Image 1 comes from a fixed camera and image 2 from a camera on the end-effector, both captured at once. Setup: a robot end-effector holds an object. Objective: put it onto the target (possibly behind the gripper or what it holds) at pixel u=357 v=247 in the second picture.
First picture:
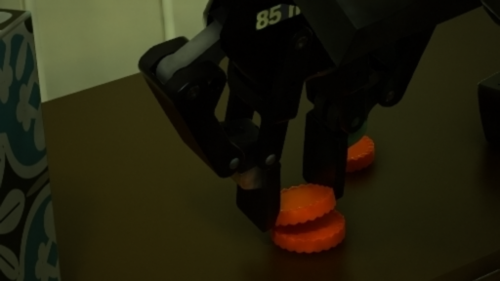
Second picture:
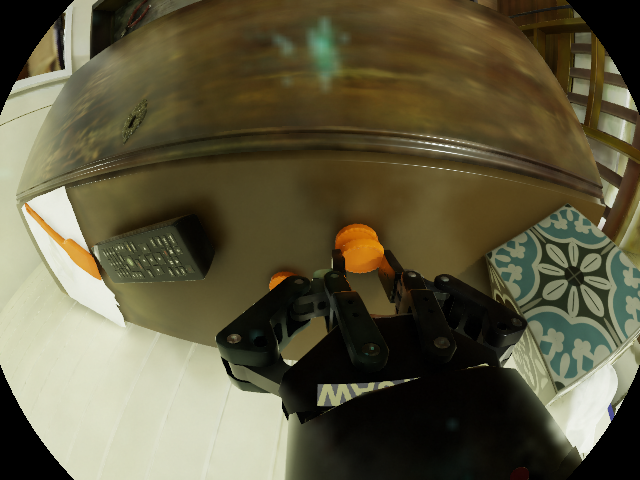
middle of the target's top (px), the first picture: [307, 221]
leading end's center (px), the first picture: [299, 211]
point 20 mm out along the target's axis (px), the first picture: [306, 180]
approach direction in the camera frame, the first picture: [0.04, 0.90, 0.44]
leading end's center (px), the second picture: [361, 253]
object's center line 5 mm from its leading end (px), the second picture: [362, 258]
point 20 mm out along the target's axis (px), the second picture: [358, 264]
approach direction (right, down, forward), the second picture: [0.09, -0.56, 0.82]
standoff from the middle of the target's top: 5.2 mm
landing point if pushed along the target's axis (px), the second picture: [361, 248]
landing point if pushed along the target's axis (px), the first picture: [300, 222]

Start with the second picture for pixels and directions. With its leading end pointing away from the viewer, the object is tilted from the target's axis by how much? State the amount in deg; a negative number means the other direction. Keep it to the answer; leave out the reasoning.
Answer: -15

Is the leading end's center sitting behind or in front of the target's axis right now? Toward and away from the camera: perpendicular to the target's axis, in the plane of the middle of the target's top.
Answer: behind

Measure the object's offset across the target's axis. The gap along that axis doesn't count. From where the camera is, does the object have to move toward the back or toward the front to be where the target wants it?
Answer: front
